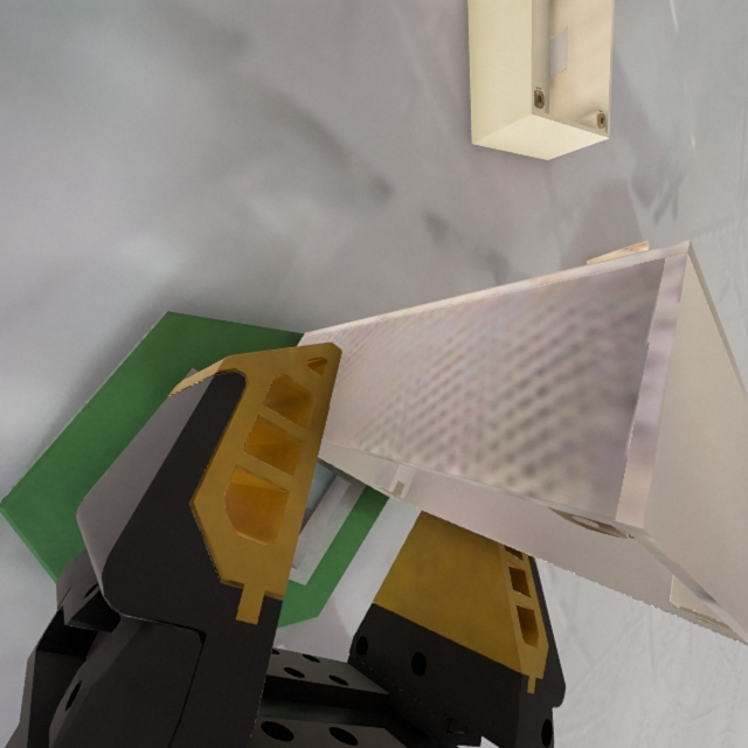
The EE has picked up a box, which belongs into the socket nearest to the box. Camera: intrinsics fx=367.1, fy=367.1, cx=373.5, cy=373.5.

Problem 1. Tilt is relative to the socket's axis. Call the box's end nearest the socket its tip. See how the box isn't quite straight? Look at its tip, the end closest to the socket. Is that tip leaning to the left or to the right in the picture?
Left
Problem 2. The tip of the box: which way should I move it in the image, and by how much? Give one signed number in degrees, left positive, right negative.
-3°
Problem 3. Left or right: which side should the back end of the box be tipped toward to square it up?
Left
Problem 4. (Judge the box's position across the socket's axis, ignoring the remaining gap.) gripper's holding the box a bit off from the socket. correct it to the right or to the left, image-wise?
to the left
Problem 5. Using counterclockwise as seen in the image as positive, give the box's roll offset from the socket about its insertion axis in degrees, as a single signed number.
3
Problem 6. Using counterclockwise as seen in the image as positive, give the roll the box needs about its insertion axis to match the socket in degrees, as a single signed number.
-3
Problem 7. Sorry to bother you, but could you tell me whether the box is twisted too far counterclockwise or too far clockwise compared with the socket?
Counterclockwise
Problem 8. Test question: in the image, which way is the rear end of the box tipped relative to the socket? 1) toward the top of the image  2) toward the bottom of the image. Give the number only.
1
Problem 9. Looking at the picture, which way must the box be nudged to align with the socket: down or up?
Down
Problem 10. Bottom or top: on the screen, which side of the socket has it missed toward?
top
